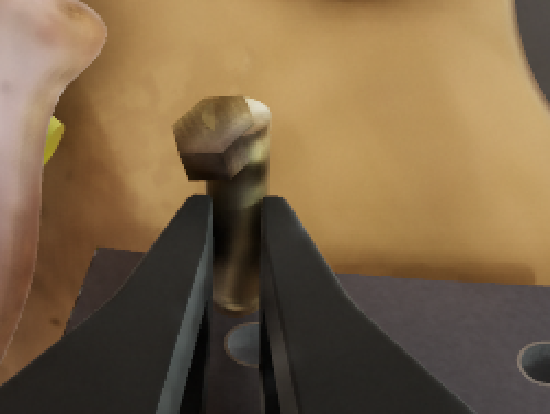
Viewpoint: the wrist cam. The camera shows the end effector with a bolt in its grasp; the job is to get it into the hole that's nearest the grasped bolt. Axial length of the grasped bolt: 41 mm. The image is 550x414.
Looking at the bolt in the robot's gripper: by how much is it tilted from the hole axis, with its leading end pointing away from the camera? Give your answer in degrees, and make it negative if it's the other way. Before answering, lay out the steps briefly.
If it were straight, the bolt would be seen about 40° from end-on
It's seen about 36° from end-on
Its rear end leans 40 - 36 = 4° nearer to the camera, so its leading end points further from the camera
So: 4

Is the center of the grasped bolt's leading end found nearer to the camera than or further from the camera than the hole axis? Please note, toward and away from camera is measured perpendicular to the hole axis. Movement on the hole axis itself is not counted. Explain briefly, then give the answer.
Leading end at [235, 302], hole at [257, 344]
Gap along the axis ≈ 8.7 mm
Pushed straight in, it lands at [236, 335]
Its miss has a component of 9.0 px further from the camera
Scale that way ≈ 4.62 px/mm
Offset = 9.0 / 4.62 = 1.9 mm
So: Further

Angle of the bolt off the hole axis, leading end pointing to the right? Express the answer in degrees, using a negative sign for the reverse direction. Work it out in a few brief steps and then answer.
Leading end at [235, 302]
30 mm back along its center line: [232, 171]
If it were straight, that would be at [233, 160]
The difference has a component of 1.0 px to the left
At about 7.35 px/mm, that's 1.0 / 7.35 = 0.1 mm
Its rear end leans asin(0.1 / 30) = 0° that way
So: 0

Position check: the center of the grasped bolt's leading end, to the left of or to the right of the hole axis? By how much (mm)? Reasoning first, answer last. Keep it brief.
Leading end at [235, 302], hole at [257, 344]
Gap along the axis ≈ 8.7 mm
Pushed straight in, it lands at [236, 335]
Its miss has a component of 21.1 px to the left
Scale that way ≈ 5.97 px/mm
Offset = 21.1 / 5.97 = 3.5 mm
So: 3.5 mm left
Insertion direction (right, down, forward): [0.00, 0.85, 0.53]
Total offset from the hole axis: 4.0 mm
